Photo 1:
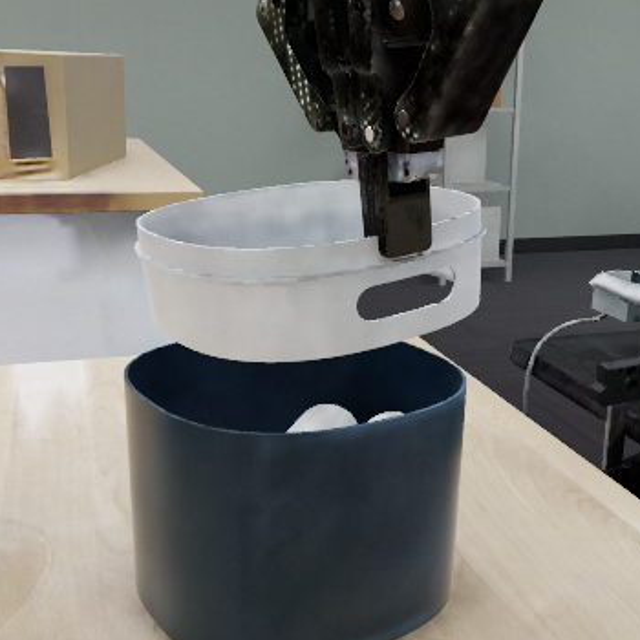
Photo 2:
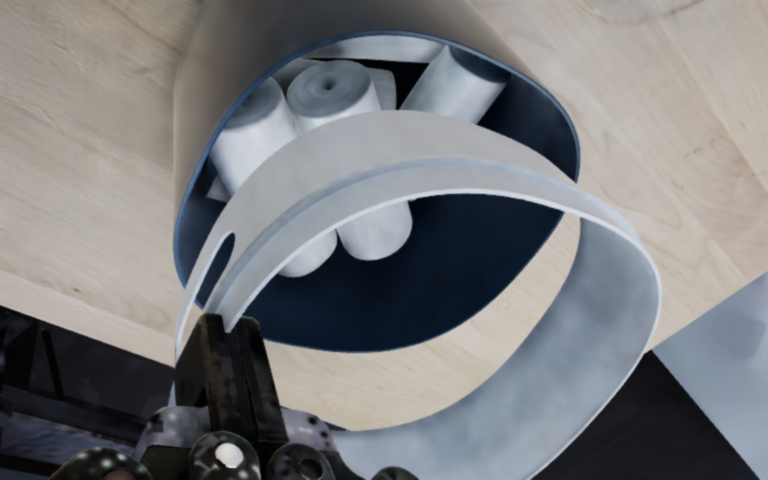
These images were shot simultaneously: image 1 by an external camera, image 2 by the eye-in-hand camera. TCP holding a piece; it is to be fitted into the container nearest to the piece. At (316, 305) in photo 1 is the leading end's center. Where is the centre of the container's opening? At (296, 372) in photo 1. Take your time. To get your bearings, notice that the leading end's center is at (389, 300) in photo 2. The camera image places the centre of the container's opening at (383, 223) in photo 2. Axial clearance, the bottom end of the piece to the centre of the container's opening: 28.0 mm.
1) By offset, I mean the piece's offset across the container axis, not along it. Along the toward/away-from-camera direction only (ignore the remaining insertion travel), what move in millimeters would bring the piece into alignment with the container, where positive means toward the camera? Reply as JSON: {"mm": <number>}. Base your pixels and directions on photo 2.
{"mm": 6.1}

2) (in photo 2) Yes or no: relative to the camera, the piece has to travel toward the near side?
Yes

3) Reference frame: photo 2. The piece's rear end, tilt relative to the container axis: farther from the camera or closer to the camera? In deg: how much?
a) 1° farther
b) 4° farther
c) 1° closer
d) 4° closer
d

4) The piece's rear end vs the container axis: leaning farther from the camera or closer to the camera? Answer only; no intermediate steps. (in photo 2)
closer

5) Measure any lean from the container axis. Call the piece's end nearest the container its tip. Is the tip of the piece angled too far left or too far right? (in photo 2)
Too far left

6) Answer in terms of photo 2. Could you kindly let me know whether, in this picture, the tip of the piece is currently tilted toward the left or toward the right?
The tip is tilted toward the left.
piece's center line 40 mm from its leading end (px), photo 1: (308, 211)
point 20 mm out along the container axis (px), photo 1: (296, 326)
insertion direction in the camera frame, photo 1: [-0.03, 0.97, 0.23]
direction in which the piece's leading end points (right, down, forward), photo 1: [0.05, 0.96, 0.28]
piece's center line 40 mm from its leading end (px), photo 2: (433, 395)
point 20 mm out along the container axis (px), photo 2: (399, 263)
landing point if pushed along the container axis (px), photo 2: (369, 242)
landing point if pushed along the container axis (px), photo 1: (315, 368)

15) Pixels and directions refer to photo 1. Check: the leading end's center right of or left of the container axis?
right

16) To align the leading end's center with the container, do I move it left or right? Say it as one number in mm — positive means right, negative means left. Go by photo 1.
-8.1

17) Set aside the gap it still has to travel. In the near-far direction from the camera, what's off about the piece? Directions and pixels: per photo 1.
It's too far from the camera.

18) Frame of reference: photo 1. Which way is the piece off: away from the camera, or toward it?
away
